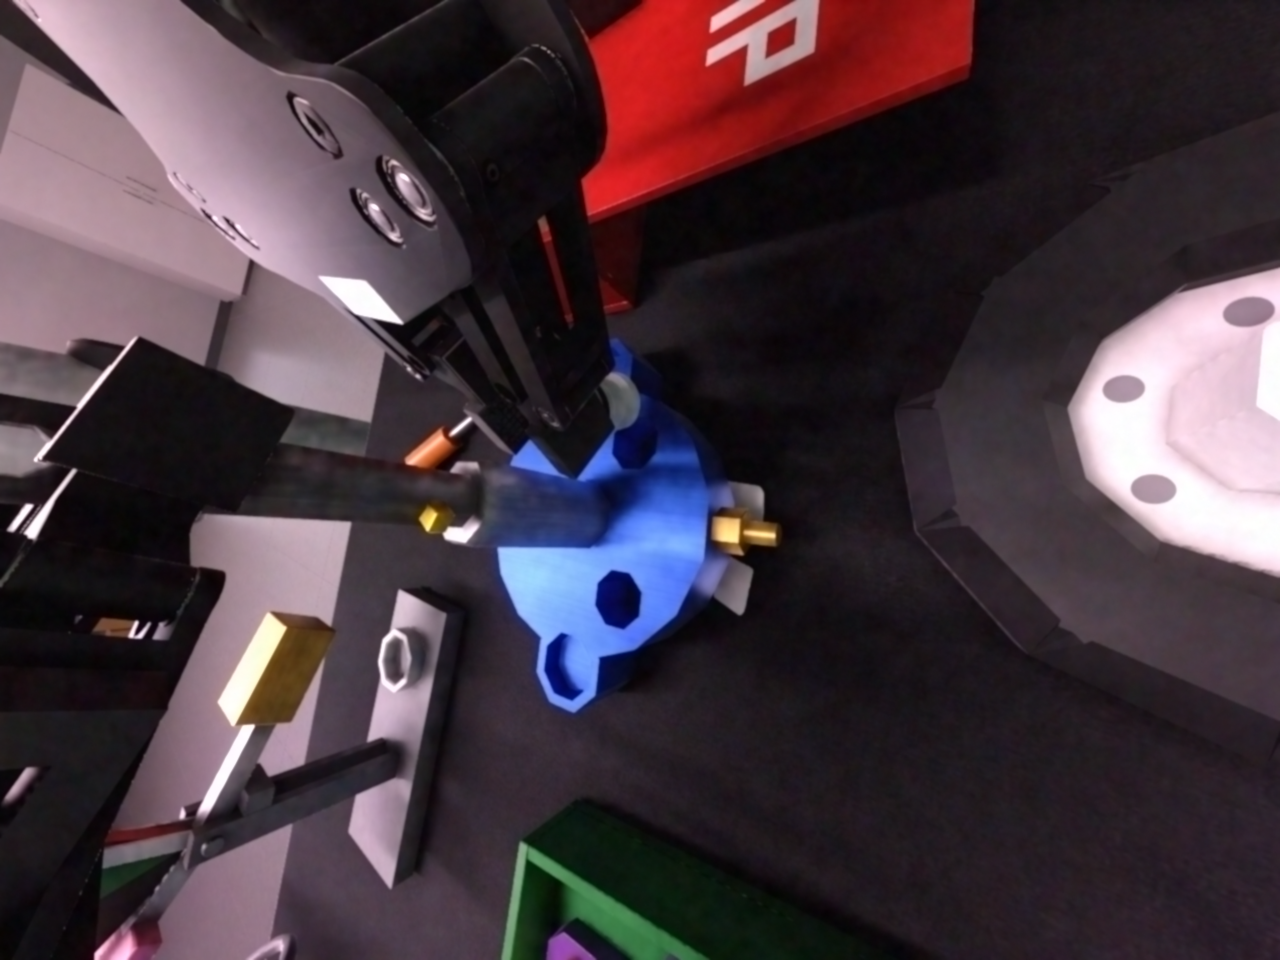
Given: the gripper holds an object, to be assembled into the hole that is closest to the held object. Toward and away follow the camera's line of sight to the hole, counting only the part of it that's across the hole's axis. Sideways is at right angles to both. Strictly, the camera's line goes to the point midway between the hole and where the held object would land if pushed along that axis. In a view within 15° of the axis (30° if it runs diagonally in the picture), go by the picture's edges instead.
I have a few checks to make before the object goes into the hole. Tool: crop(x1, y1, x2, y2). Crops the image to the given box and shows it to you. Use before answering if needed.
crop(580, 300, 770, 490)
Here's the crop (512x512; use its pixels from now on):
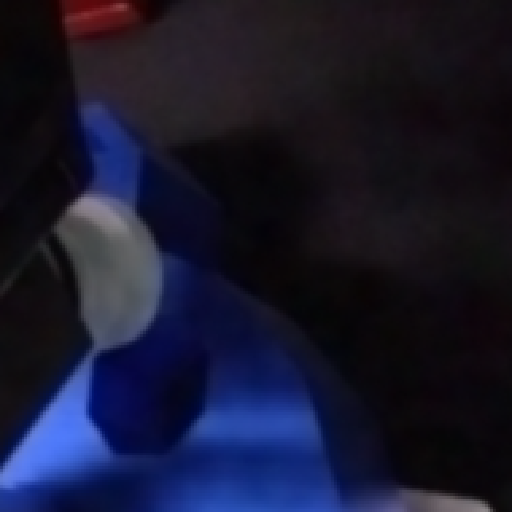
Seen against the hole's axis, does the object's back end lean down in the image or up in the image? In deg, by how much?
26.2° down
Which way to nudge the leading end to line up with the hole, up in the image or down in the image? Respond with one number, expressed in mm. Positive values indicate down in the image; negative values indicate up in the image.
11
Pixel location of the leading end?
(109, 269)
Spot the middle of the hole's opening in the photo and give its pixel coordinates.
(145, 385)
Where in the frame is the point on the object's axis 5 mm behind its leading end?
(82, 276)
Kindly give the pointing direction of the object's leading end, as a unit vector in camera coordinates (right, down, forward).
[0.61, -0.30, 0.73]
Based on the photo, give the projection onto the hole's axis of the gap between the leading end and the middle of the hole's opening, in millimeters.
13
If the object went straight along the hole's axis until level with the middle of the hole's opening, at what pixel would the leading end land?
(167, 300)
